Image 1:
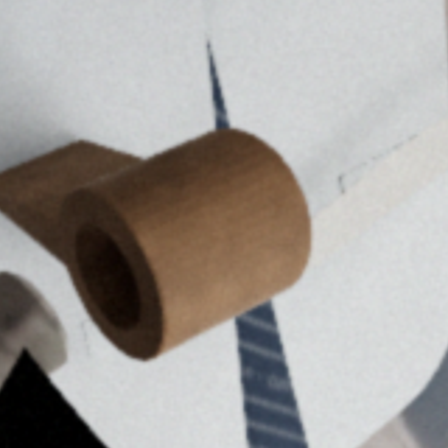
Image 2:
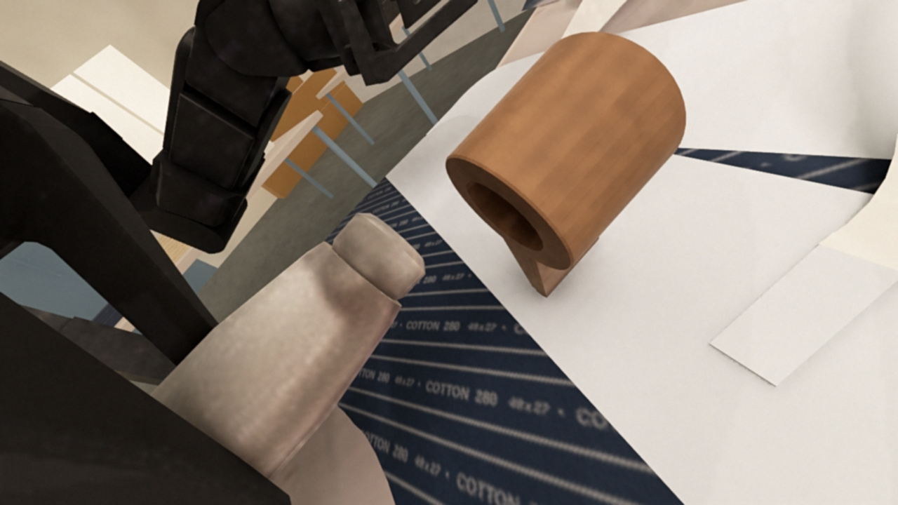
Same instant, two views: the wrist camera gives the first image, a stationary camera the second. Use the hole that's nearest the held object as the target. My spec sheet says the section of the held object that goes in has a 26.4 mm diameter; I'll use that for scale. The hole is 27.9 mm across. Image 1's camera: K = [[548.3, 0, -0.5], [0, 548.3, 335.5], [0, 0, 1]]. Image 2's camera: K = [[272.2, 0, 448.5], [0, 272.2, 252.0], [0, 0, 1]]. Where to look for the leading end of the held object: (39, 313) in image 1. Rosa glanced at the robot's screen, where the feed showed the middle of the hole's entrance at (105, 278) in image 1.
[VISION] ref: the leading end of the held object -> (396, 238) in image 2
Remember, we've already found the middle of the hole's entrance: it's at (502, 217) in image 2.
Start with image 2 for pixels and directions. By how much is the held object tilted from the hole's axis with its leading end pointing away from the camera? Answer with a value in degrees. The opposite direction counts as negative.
9.8
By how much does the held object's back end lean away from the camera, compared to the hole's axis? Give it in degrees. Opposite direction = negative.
-9.8
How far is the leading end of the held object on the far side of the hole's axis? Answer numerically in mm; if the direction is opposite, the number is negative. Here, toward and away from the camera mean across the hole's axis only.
-5.4
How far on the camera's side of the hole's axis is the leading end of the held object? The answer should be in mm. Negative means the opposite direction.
5.4
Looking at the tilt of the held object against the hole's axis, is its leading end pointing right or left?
Left
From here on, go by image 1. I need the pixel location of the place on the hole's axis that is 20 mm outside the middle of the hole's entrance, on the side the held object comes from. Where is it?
(33, 312)
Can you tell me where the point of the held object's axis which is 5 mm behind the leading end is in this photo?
(19, 327)
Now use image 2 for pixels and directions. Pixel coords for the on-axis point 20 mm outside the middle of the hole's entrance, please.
(454, 270)
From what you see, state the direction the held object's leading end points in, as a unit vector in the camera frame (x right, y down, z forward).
[0.64, -0.75, 0.20]
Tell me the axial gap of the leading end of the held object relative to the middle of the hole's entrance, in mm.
24.1 mm
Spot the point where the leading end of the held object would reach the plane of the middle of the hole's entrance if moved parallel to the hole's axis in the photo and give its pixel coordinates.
(460, 170)
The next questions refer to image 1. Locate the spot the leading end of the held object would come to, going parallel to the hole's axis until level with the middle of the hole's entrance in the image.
(139, 266)
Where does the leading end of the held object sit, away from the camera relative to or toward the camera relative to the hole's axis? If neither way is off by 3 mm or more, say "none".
Toward
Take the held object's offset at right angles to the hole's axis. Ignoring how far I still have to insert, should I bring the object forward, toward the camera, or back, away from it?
I should bring it back.
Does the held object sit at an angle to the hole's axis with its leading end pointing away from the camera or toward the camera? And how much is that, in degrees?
Away, 1.2 degrees
